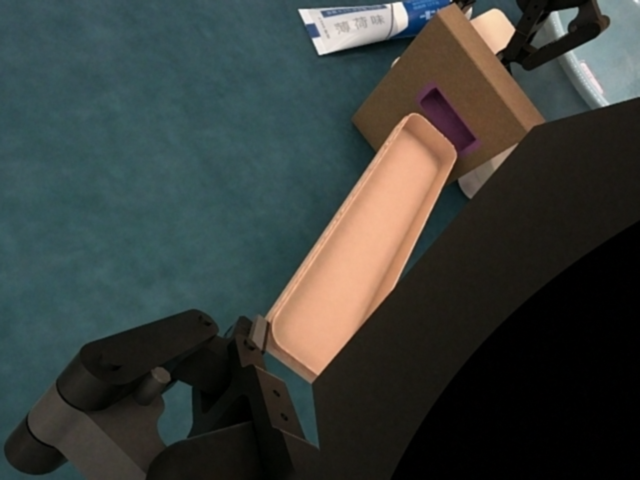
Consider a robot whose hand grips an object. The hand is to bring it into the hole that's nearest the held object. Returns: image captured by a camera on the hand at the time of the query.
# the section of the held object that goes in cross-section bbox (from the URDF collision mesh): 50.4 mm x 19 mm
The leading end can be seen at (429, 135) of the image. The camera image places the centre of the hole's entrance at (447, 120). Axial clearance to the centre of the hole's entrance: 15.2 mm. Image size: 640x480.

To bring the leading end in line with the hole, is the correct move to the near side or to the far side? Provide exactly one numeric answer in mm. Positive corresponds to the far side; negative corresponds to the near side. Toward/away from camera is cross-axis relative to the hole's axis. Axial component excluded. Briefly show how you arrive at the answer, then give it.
Leading end at (429, 135), hole at (447, 120)
Gap along the axis ≈ 15.2 mm
Pushed straight in, it lands at (440, 127)
Its miss has a component of 9.5 px to the far side
Scale that way ≈ 1.11 px/mm
Offset = 9.5 / 1.11 = 8.6 mm
So: -8.6
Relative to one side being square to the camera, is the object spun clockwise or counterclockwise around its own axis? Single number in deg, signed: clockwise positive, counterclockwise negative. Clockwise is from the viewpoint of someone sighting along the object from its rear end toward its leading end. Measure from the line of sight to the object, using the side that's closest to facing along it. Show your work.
Across its leading end, its midline runs from (411, 119) to (446, 151)
Square to the camera, that would run from (408, 124) to (451, 147)
So it's rolled about 17° clockwise
So: 17
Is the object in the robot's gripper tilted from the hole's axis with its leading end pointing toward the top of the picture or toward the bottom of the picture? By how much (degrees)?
14 degrees up
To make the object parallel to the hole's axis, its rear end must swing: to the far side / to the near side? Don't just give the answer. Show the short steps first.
Leading end at (429, 135)
50 mm back along its center line: (406, 175)
If it were straight, that would be at (390, 165)
The difference has a component of 5.4 px to the near side
At about 1.02 px/mm, that's 5.4 / 1.02 = 5.3 mm
Its rear end leans asin(5.3 / 50) = 6° that way, so its leading end points to the far side
So: Far side
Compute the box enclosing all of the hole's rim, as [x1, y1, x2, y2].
[418, 85, 477, 153]
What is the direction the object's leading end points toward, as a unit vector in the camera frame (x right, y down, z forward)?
[0.48, -0.70, 0.53]
